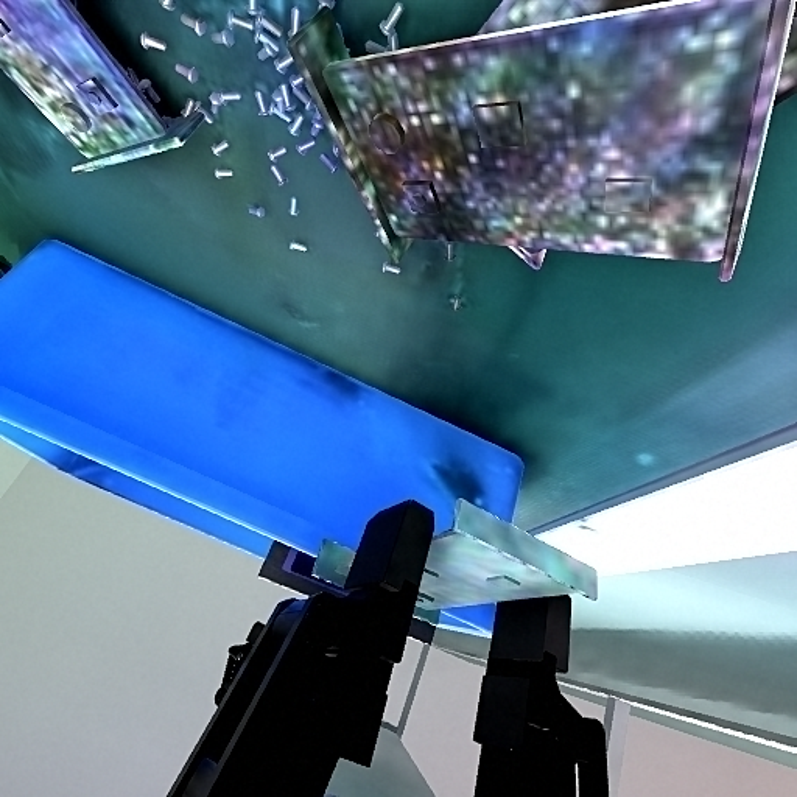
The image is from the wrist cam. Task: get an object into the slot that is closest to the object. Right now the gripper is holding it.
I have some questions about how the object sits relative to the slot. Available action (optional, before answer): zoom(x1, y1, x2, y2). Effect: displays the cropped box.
zoom(210, 310, 610, 710)
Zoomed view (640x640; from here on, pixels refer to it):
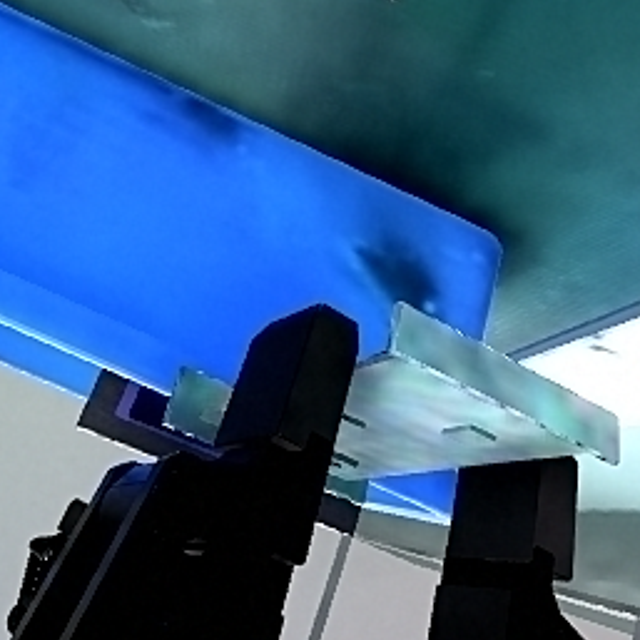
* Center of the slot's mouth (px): (228, 426)
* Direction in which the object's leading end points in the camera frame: [-0.53, 0.39, 0.75]

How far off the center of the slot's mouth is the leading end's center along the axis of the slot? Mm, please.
Unclear when looking along the axis: probably 41 to 62 mm. A side view would help.
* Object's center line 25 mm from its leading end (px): (347, 421)
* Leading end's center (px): (272, 437)

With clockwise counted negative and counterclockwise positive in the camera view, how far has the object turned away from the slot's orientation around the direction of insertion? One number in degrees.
+2.3°

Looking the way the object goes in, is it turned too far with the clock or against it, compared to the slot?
Against it

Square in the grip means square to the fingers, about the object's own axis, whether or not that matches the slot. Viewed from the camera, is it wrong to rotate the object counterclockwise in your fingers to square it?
Yes

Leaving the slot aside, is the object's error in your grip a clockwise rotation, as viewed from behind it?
No
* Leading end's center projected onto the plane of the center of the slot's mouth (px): (233, 440)

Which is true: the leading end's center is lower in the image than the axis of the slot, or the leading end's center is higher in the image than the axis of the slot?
Lower

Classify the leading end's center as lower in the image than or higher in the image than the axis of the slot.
Lower
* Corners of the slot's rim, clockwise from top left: (150, 363), (324, 435), (306, 489), (127, 416)

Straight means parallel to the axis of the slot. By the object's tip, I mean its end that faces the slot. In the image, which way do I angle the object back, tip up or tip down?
Tip up
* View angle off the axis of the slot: 8.9°

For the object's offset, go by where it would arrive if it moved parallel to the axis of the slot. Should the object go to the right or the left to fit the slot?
It should go to the left.

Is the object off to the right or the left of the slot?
It's off to the right.

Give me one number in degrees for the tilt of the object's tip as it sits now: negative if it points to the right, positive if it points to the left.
+18.3°
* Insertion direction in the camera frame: [-0.24, 0.36, 0.90]
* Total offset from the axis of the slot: 3.6 mm
